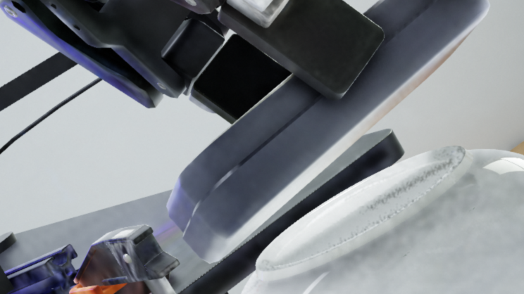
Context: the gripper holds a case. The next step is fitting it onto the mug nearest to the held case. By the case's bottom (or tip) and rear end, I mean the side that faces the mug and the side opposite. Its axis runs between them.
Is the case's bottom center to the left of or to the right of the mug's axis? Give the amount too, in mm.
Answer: right, 7.0 mm
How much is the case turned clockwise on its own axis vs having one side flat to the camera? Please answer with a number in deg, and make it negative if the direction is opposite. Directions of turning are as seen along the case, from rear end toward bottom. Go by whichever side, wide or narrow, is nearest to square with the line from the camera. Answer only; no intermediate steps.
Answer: -19
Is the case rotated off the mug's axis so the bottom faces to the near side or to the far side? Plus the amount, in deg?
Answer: near side, 12 degrees
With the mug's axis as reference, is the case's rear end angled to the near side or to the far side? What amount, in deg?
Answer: far side, 12 degrees
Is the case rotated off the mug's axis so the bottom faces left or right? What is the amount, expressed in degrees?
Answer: right, 13 degrees
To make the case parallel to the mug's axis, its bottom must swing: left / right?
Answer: left
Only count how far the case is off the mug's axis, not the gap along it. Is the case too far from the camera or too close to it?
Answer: Too close to the camera, by 7.8 mm.
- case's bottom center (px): (350, 139)
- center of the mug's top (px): (359, 207)
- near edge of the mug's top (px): (371, 230)
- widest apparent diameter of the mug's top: 242 px
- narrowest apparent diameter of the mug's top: 48 px
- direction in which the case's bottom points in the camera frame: [0.67, 0.74, -0.09]
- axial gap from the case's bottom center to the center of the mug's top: 19.0 mm
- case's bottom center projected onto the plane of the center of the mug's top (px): (384, 199)
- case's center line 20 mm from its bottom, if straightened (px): (313, 76)
